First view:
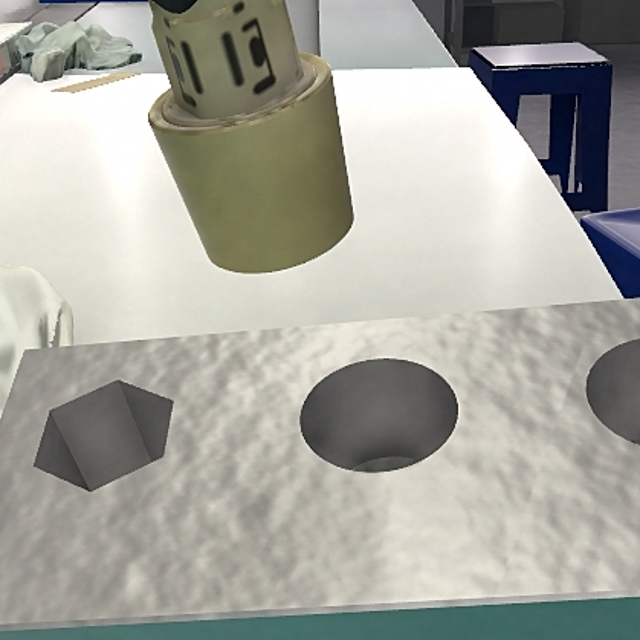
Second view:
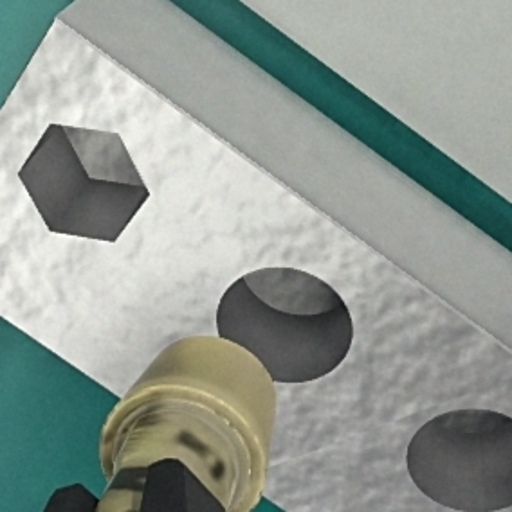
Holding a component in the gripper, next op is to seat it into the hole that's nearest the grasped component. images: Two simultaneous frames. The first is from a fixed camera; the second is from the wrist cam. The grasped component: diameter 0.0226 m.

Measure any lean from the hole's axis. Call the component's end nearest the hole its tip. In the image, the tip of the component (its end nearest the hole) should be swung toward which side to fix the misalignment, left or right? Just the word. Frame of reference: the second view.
left

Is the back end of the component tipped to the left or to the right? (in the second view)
left

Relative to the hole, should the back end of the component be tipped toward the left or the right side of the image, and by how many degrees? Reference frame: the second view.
Toward the right side, 3 degrees

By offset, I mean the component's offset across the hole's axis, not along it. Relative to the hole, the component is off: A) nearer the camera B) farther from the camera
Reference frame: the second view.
A

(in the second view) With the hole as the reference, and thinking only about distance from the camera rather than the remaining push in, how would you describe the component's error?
Closer to the camera than the target

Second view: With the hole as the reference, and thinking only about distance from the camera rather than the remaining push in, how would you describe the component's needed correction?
Further from the camera

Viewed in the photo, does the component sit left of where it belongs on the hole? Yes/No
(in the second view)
Yes

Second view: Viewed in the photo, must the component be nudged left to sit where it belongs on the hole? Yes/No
No

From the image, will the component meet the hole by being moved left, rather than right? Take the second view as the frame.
No

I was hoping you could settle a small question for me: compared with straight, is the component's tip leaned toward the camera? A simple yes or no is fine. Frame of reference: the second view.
No
